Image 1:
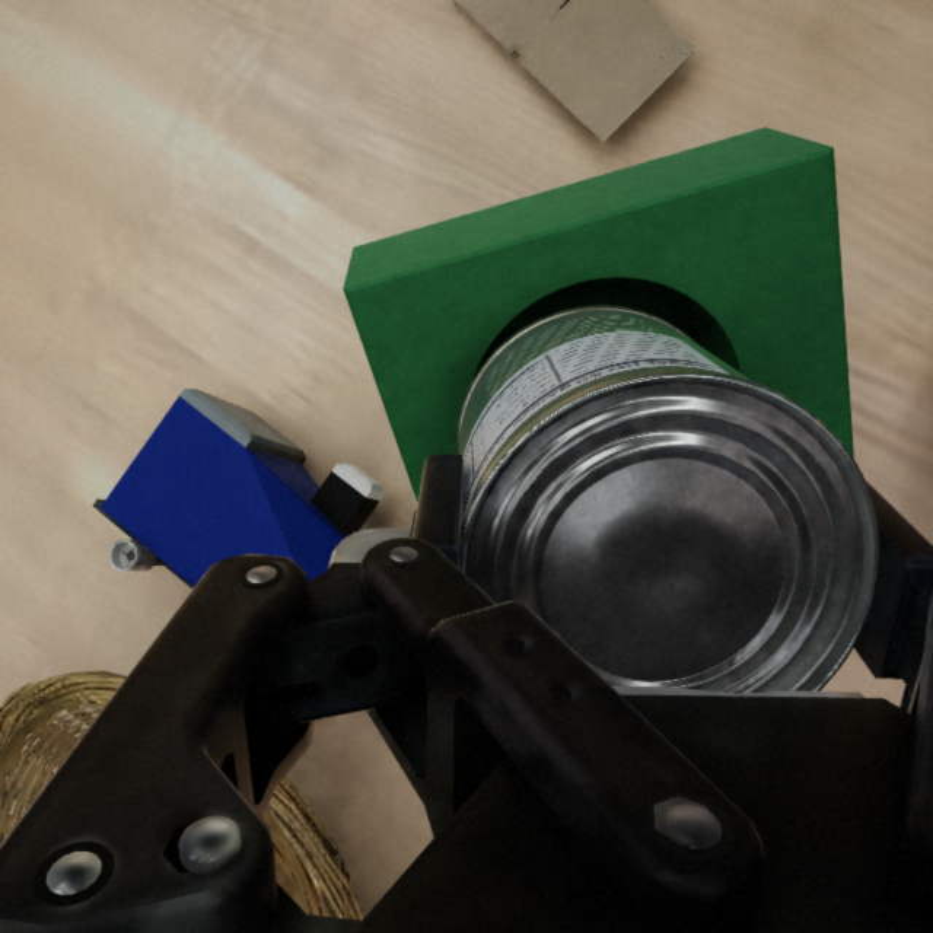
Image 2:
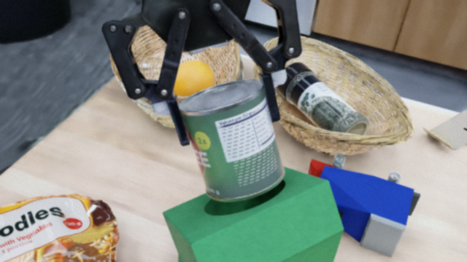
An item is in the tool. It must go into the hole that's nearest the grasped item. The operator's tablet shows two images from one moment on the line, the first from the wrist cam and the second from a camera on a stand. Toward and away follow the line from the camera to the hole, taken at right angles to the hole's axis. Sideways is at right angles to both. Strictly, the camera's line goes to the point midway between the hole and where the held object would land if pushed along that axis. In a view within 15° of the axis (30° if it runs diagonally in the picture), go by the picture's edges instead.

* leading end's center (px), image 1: (594,443)
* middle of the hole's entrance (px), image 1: (605,414)
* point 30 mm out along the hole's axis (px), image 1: (632,469)
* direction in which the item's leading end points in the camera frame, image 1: [-0.01, -0.32, 0.95]
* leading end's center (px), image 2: (245,180)
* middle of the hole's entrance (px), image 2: (244,195)
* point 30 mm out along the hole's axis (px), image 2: (232,161)
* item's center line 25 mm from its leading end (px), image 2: (237,153)
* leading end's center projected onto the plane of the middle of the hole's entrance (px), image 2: (249,192)
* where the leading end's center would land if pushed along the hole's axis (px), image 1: (586,425)
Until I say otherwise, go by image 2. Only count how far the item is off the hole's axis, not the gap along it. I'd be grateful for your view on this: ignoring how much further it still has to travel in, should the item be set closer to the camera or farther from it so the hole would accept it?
closer
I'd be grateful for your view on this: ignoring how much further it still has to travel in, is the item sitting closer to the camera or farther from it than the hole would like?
farther
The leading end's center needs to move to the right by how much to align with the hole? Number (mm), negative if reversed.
-4.6
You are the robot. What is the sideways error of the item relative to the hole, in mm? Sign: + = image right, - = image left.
+4.6 mm
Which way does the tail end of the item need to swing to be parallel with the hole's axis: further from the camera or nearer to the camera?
further
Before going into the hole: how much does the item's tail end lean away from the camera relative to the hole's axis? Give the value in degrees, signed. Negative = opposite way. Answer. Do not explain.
-9
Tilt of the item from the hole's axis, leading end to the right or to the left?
left
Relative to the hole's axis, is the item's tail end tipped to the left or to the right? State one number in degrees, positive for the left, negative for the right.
-3
